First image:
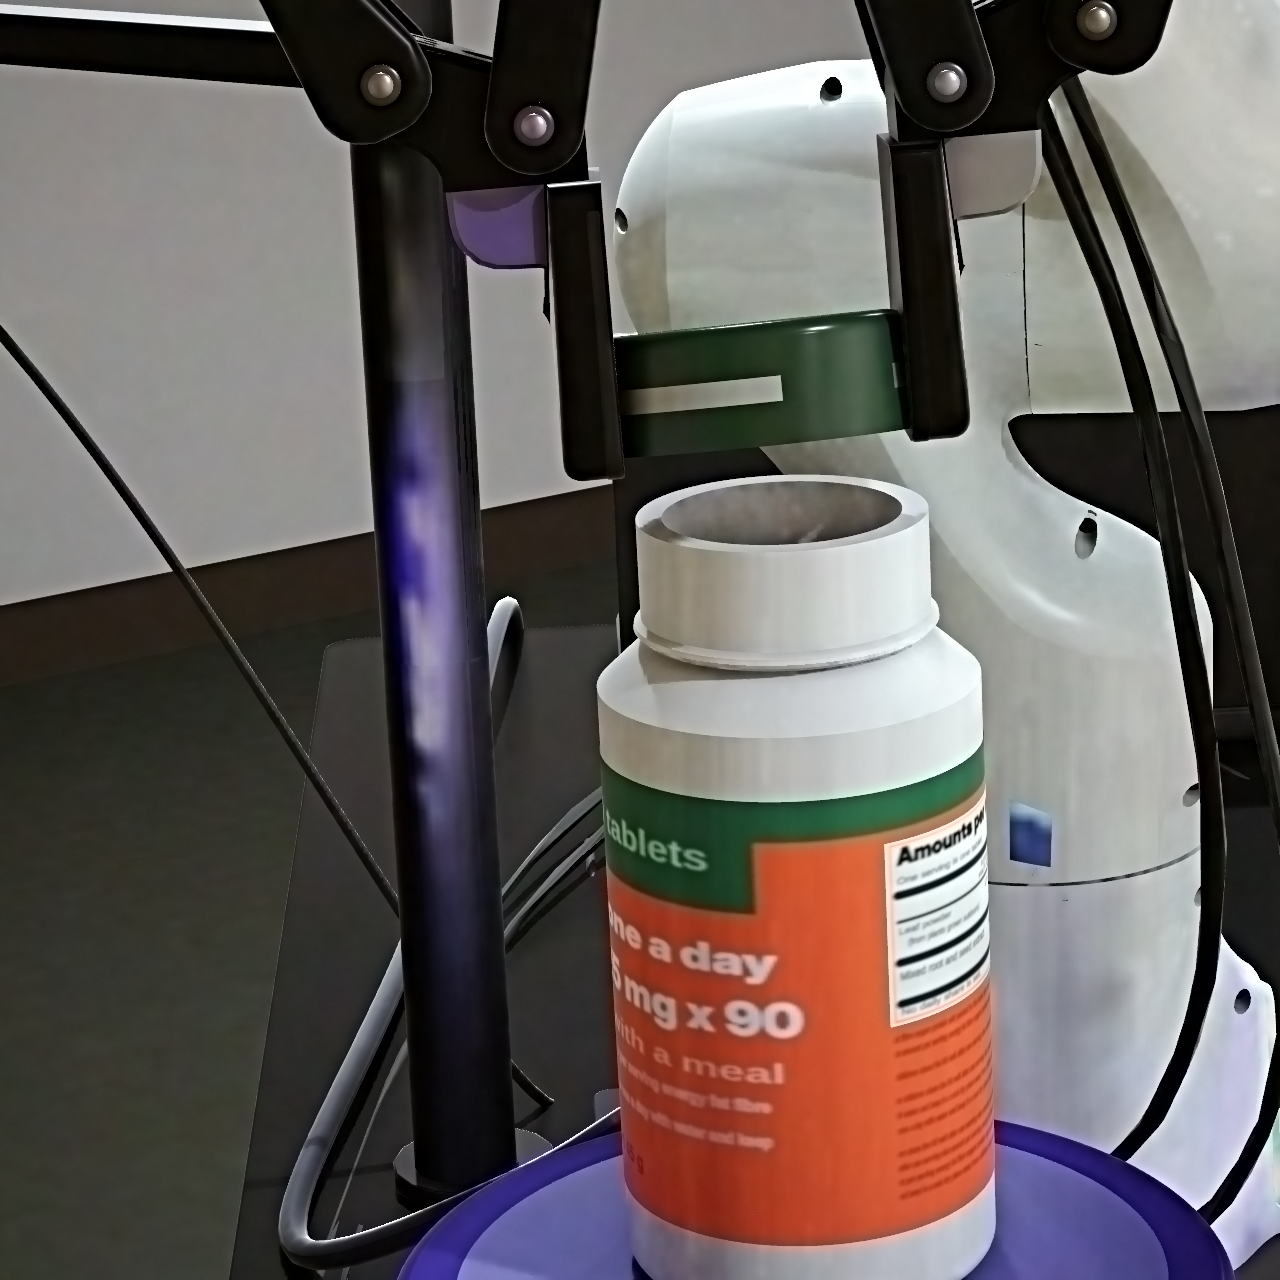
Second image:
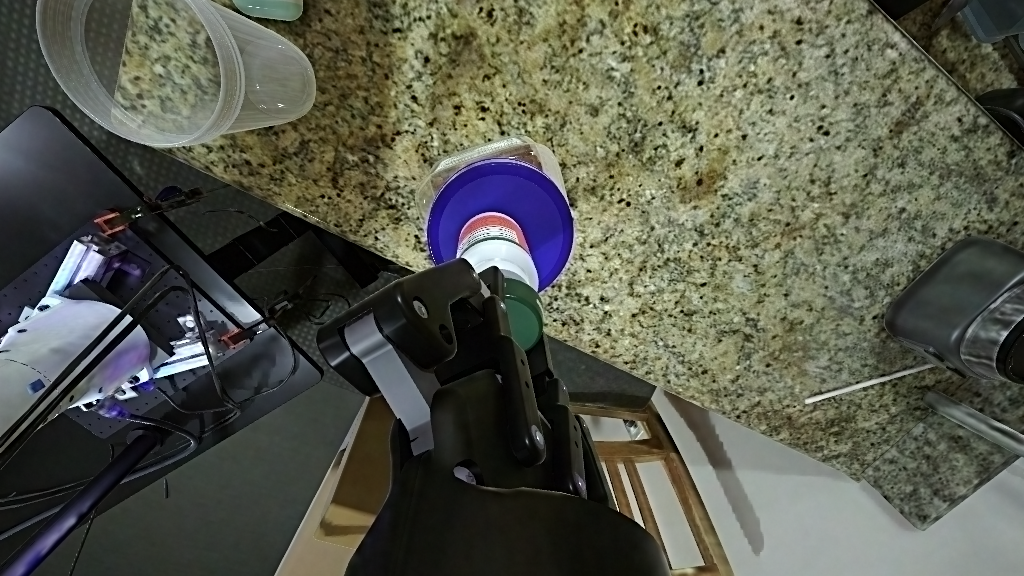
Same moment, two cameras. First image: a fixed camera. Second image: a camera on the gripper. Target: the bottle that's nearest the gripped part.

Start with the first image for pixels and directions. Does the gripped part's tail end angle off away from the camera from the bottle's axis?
yes
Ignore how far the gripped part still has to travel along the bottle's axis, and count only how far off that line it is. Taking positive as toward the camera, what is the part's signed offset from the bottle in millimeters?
+3 mm
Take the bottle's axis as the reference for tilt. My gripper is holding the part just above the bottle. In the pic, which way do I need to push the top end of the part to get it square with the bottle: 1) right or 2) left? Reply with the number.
1
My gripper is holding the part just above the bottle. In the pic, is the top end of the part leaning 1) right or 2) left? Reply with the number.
2
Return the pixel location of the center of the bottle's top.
(781, 512)
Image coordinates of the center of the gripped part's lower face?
(765, 441)
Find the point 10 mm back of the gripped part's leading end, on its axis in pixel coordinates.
(758, 363)
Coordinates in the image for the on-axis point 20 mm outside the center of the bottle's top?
(775, 360)
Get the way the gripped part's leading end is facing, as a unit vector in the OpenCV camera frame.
[0.10, 0.99, 0.08]
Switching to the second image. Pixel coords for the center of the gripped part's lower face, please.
(506, 309)
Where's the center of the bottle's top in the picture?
(498, 301)
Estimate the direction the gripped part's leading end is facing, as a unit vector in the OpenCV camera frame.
[0.09, -0.54, 0.84]
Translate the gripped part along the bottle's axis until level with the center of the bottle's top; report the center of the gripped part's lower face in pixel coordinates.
(505, 300)
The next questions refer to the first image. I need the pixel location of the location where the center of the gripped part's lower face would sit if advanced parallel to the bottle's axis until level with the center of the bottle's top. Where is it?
(769, 519)
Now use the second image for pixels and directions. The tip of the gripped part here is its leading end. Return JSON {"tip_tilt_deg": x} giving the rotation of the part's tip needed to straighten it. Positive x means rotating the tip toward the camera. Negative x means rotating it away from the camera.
{"tip_tilt_deg": -8}
